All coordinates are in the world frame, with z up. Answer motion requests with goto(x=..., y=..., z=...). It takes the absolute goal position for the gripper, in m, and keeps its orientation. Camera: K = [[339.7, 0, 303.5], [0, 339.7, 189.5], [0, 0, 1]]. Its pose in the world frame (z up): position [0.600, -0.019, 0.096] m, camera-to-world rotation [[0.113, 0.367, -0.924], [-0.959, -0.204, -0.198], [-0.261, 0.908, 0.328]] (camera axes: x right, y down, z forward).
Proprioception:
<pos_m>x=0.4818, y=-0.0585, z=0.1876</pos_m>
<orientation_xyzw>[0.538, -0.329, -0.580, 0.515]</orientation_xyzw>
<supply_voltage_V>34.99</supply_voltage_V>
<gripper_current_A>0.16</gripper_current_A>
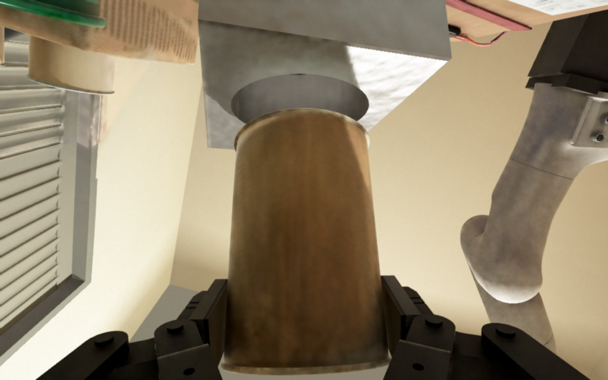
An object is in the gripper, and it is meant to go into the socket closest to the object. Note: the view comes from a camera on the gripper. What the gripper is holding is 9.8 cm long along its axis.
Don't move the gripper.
goto(x=0.4818, y=-0.0585, z=0.1876)
